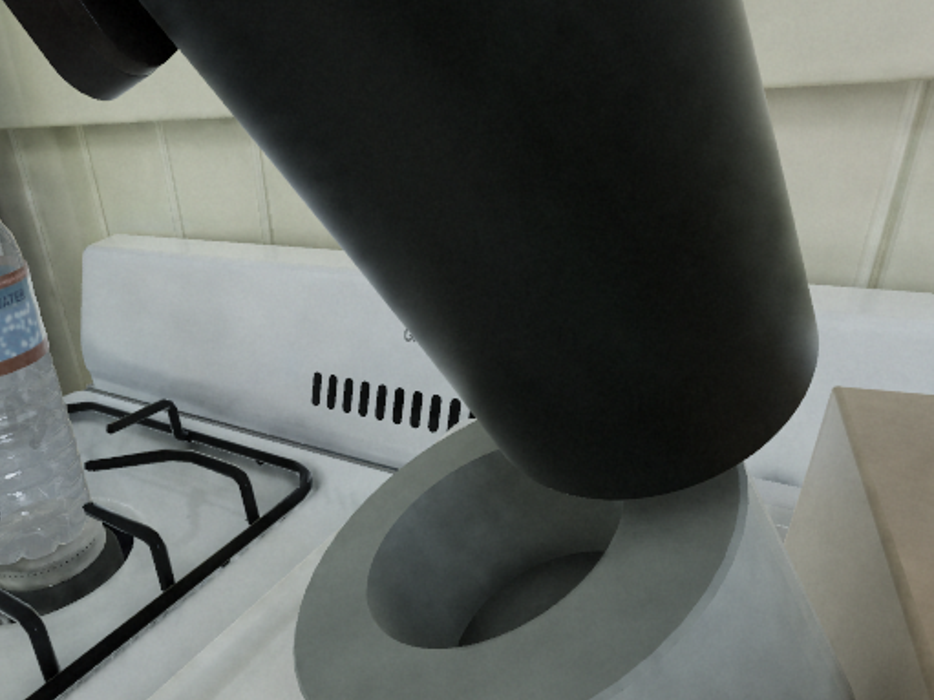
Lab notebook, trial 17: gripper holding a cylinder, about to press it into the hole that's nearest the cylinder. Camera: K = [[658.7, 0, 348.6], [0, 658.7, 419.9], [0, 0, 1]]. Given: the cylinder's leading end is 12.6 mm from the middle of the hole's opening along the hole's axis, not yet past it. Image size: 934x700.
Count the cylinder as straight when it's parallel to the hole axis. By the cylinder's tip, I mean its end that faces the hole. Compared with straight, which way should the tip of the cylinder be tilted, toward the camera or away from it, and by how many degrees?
Toward the camera, 21°
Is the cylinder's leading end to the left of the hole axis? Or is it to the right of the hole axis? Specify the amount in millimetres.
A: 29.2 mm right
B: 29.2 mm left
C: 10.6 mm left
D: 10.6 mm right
A
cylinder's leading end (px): (631, 365)
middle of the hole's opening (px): (483, 531)
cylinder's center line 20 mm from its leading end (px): (580, 262)
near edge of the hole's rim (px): (514, 629)
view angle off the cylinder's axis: 41 degrees
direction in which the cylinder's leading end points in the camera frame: [0.56, 0.53, 0.63]
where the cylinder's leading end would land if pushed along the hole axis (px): (668, 436)
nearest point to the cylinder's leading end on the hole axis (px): (441, 469)
